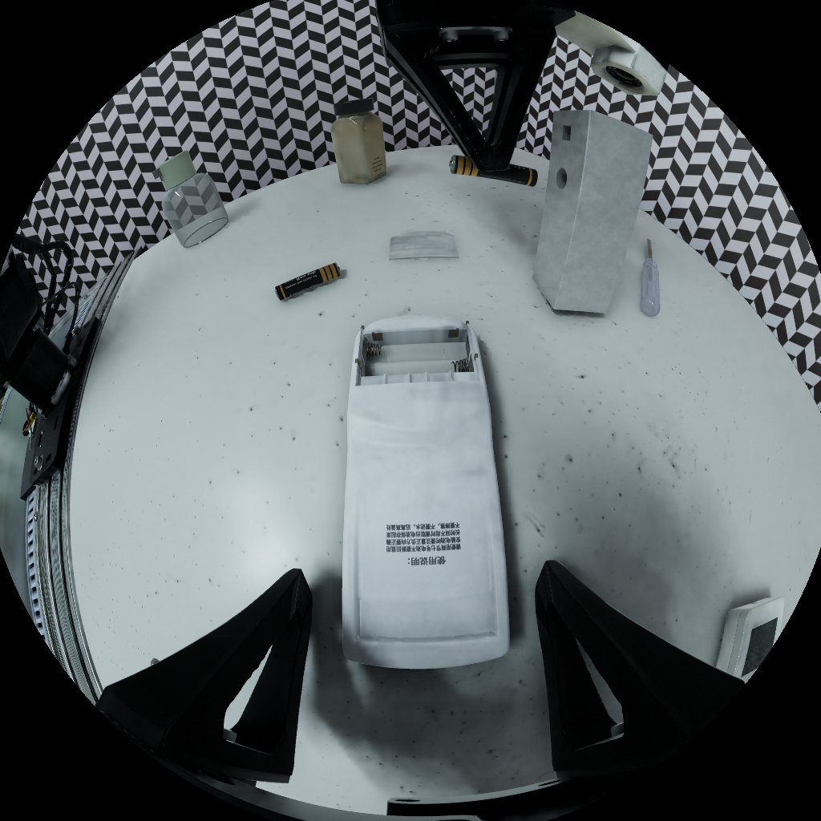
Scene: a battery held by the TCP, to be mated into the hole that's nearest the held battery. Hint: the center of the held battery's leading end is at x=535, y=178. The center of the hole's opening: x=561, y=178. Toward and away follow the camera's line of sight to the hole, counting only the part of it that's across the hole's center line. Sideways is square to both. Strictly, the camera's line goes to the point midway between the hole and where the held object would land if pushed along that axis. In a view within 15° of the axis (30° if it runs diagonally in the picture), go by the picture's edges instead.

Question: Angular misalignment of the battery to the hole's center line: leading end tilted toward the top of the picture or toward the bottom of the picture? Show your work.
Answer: Leading end at x=535, y=178
30 mm back along its center line: x=477, y=167
If it were straight, that would be at x=477, y=172
The difference has a component of 5.0 px toward the top of the picture
At about 1.88 px/mm, that's 5.0 / 1.88 = 2.7 mm
Its back end leans asin(2.7 / 30) = 5° that way, so its leading end points toward the bottom of the picture
=> down
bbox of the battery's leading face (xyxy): [531, 169, 539, 187]
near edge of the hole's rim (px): x=567, y=179
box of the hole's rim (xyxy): [556, 167, 567, 189]
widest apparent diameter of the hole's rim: 22 px
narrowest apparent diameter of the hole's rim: 11 px
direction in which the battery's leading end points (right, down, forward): [1.00, 0.02, 0.03]
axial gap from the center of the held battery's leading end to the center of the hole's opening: 14.1 mm
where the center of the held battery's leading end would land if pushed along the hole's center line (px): x=560, y=182
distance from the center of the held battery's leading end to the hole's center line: 2.8 mm
